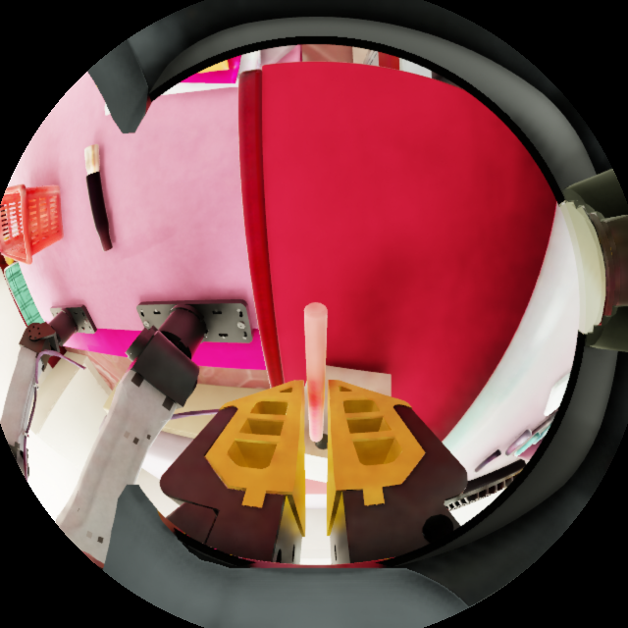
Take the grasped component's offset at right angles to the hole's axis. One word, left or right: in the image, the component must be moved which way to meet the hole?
right
